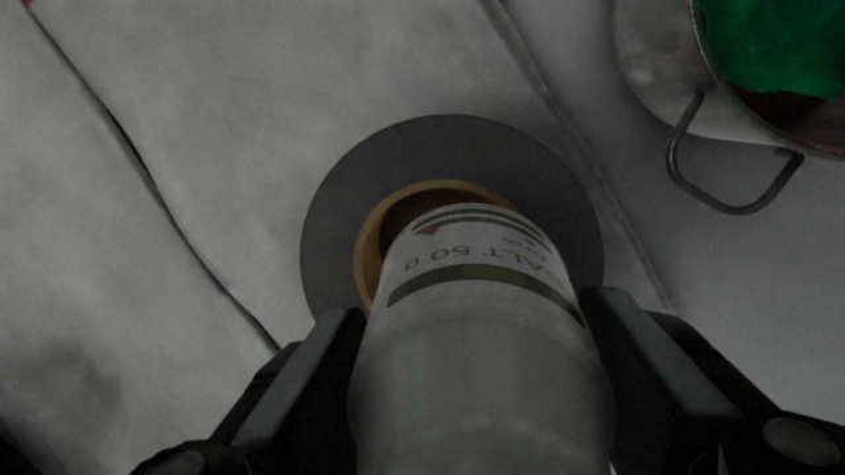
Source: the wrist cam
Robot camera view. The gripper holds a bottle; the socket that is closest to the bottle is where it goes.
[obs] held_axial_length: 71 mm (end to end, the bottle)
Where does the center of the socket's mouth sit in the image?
(447,271)

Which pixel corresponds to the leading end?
(473,289)

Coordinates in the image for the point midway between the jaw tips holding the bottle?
(474,345)

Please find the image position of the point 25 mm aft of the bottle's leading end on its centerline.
(475,338)

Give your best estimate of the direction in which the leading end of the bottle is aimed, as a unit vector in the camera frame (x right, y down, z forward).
[0.08, -0.28, 0.96]

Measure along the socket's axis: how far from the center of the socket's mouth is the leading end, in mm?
21.1 mm

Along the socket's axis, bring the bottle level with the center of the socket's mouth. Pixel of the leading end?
(472,264)

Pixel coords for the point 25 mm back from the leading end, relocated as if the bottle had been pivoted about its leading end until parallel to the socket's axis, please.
(474,332)

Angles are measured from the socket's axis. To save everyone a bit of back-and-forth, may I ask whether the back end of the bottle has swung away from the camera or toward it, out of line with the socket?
Away

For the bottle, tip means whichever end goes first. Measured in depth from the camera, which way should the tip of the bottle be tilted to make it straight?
Away from the camera

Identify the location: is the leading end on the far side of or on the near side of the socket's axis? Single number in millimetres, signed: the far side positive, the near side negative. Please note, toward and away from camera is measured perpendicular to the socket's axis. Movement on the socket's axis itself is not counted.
-2.4

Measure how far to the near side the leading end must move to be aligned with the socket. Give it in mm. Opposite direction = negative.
-2.4
